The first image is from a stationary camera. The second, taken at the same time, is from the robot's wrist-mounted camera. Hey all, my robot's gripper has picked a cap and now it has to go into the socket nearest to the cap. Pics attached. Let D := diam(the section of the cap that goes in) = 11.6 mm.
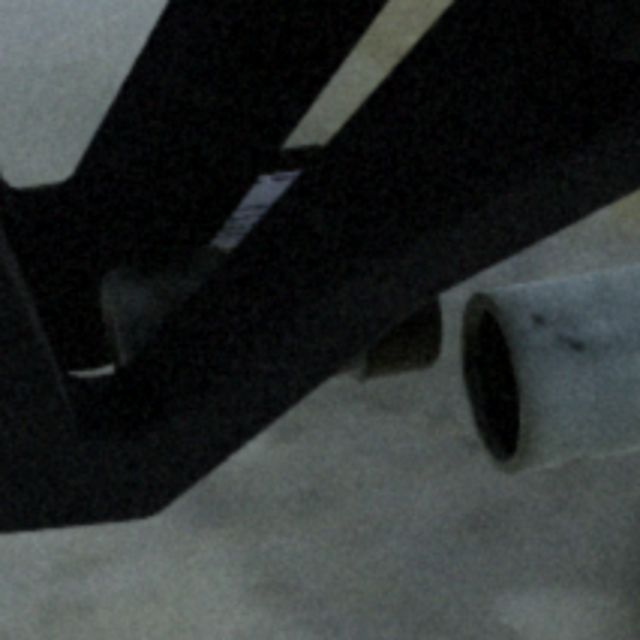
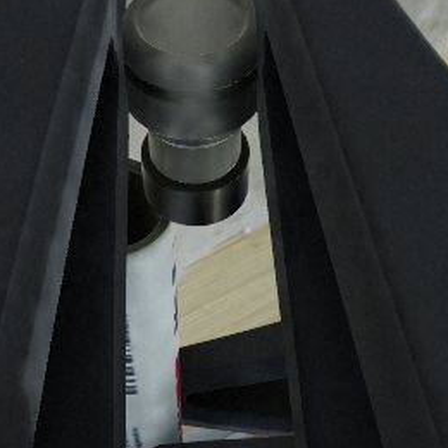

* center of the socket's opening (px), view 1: (490, 384)
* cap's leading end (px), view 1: (419, 297)
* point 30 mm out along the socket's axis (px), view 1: (109, 455)
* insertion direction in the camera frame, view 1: [0.95, -0.20, 0.24]
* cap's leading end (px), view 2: (196, 186)
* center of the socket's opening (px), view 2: (110, 204)
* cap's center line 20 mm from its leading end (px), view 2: (192, 53)
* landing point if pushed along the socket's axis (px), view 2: (196, 201)
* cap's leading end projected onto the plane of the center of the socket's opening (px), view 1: (452, 292)

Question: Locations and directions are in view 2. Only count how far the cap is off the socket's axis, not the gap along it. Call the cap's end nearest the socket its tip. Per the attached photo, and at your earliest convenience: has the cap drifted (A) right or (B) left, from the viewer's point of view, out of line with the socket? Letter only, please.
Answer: A

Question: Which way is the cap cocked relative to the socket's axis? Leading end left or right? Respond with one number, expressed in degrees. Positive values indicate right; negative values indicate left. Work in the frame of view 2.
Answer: 1

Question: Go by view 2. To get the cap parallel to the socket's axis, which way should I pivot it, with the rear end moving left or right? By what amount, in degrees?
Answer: right, 1°

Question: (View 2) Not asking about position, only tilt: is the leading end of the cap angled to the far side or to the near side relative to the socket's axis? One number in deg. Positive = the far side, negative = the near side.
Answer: -1

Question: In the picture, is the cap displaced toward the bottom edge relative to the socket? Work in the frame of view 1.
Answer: No

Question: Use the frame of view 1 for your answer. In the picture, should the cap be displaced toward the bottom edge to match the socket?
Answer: Yes
